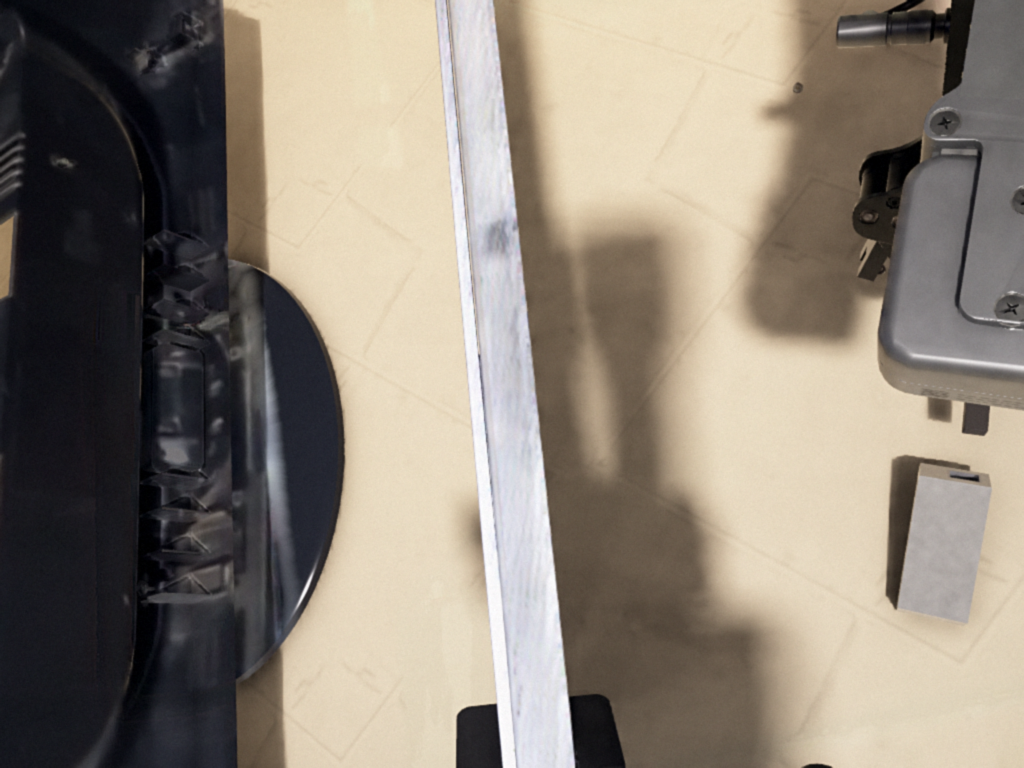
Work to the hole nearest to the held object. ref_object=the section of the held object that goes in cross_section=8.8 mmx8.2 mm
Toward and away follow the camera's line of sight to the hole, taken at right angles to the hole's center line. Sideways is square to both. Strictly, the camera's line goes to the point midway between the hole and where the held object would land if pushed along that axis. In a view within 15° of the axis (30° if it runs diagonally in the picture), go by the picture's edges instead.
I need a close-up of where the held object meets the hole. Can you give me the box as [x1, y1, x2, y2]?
[874, 400, 1024, 550]
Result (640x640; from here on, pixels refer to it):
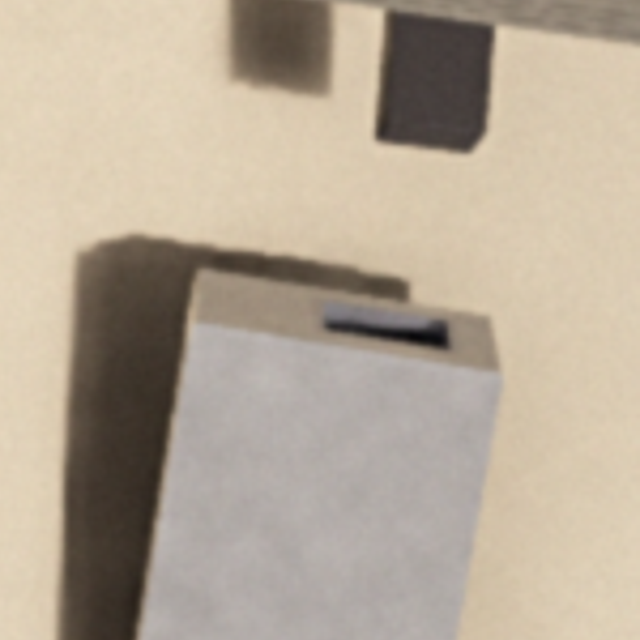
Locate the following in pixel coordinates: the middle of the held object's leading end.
(429, 140)
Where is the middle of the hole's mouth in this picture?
(385, 325)
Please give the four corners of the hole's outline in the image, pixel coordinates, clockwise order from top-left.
(322, 300), (446, 321), (450, 350), (323, 329)
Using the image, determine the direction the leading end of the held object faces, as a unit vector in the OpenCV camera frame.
[-0.18, 0.97, -0.18]
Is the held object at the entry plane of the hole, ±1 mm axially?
No
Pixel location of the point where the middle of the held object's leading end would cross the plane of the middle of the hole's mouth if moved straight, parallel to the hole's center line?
(393, 342)
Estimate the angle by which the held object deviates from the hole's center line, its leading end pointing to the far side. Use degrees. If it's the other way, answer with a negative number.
-22
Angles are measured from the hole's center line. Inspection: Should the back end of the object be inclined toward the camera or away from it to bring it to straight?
The back end should be inclined 22° toward the camera.
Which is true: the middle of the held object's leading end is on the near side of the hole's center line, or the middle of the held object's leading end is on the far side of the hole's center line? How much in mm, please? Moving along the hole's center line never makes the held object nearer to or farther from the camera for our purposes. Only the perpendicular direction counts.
Near side, 6 mm
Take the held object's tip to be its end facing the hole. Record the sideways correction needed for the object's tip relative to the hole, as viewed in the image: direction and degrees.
Left, 4°
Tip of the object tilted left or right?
Right
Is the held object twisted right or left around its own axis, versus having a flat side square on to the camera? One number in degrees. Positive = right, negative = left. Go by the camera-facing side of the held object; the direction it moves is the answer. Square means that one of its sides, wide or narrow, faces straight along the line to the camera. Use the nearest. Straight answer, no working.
+5
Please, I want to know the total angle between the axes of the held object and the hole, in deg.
23°
